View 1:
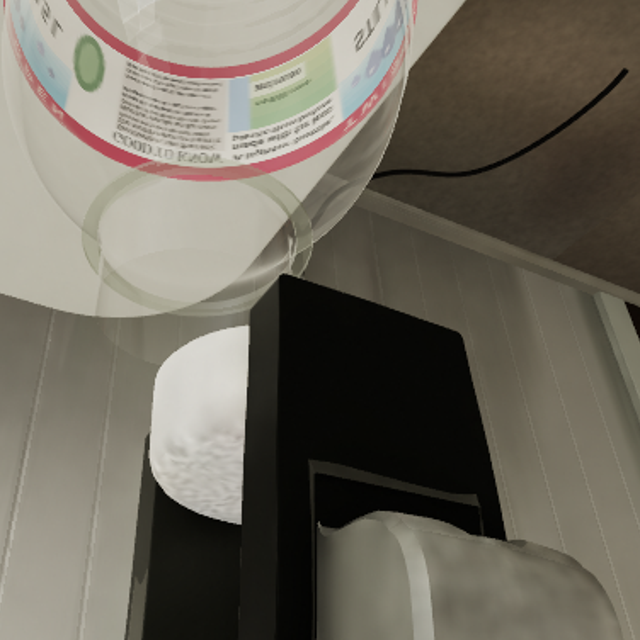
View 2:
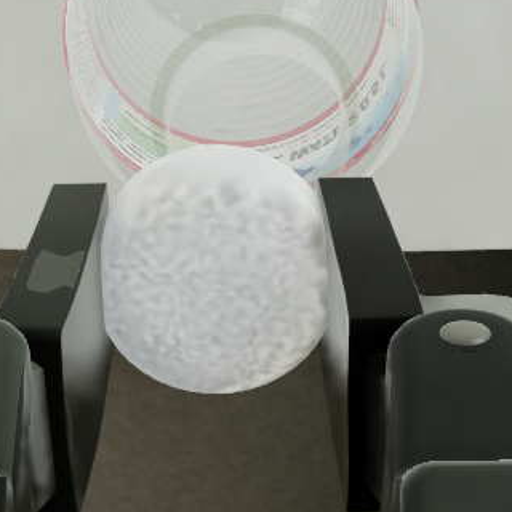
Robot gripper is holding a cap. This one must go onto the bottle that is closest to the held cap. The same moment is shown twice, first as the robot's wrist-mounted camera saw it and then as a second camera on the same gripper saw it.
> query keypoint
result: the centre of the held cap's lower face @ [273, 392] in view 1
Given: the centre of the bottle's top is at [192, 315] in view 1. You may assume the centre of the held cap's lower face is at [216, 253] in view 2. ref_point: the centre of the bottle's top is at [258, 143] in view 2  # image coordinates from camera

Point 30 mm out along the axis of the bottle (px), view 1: [179, 584]
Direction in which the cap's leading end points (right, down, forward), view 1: [0.09, -0.79, 0.61]
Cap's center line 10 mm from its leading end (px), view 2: [215, 289]
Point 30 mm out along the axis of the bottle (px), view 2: [274, 249]
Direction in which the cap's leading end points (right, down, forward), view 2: [0.08, -0.24, 0.97]
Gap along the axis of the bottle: 3.5 mm
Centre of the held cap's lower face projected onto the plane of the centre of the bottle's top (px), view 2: [216, 241]
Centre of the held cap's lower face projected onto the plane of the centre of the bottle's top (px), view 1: [273, 367]

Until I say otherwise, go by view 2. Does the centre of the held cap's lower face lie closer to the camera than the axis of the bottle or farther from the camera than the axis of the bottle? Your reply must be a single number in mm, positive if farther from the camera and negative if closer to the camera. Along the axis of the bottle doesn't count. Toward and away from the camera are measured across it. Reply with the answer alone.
+12.6

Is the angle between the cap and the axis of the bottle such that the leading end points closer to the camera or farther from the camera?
Farther

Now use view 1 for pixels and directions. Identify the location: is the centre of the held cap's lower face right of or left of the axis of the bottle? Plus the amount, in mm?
9.4 mm right

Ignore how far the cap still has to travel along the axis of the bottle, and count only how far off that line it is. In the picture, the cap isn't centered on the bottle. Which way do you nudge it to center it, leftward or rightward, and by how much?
Leftward, 9.4 mm
